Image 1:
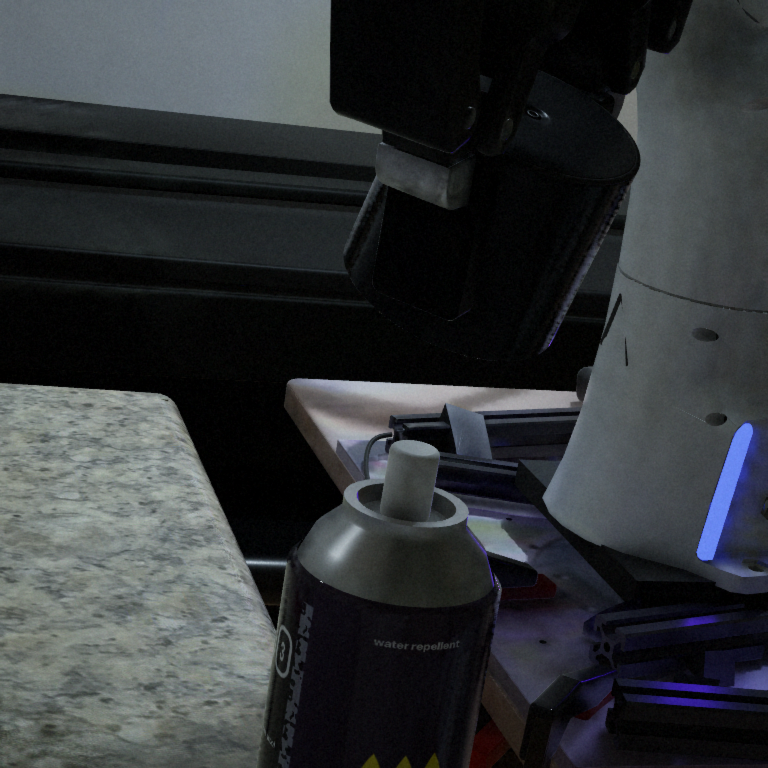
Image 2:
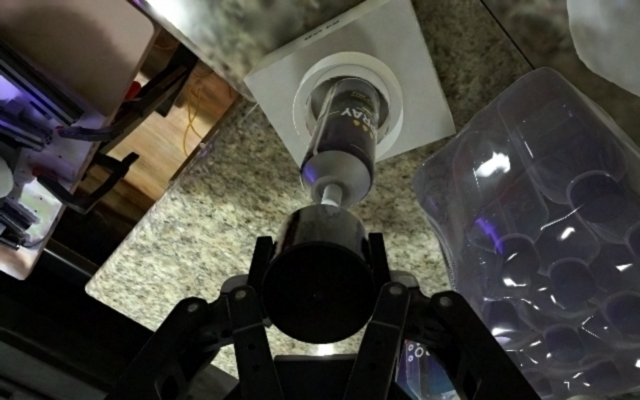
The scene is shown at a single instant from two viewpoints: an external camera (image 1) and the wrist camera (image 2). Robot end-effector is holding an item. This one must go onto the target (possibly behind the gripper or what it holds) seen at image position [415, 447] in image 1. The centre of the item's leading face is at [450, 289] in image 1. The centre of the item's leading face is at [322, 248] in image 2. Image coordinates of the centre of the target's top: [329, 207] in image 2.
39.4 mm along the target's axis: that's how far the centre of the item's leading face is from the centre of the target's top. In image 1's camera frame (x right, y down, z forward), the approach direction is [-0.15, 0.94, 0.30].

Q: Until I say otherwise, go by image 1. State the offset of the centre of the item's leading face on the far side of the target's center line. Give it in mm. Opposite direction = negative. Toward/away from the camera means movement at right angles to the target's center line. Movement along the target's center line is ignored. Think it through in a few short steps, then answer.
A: Image 1: leading end at [450, 289], target at [415, 447]
Image 2: leading end at [322, 248], target at [329, 207]
Let g be the gap along the axis, d the offset away from image 1's camera, and s the offset to the right in image 1
s ≈ 1.8 mm
In image 1 it looks 36.6 mm out along the axis: 0.95 g + 0.33 d = 36.6
In image 2 it looks 0.5 mm across the axis (right is positive): -0.79 d - 0.61 s = 0.5
Solving: g = 39.2 mm, d = -2.0 mm
So: -2.0
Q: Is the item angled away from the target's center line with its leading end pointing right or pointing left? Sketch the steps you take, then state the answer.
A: Leading end at [450, 289]
30 mm back along its center line: [501, 181]
If it were straight, that would be at [471, 161]
The difference has a component of 32.5 px right
At about 4.52 px/mm, that's 32.5 / 4.52 = 7.2 mm
Its rear end leans asin(7.2 / 30) = 14° that way, so its leading end points left
So: left
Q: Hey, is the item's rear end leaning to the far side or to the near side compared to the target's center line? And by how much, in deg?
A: 15° to the near side
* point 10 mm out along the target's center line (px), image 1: [422, 407]
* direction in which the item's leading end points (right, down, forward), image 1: [-0.36, 0.77, 0.53]
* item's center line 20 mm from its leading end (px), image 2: [320, 265]
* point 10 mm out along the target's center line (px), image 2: [327, 217]
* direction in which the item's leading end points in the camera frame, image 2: [0.04, -0.32, 0.95]
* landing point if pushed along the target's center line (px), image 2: [331, 204]
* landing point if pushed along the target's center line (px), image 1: [422, 451]
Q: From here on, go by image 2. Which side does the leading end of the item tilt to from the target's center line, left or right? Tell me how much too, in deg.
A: 3° left
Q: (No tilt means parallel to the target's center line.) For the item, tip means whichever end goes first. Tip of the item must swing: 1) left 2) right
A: 2
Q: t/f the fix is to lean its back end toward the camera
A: false
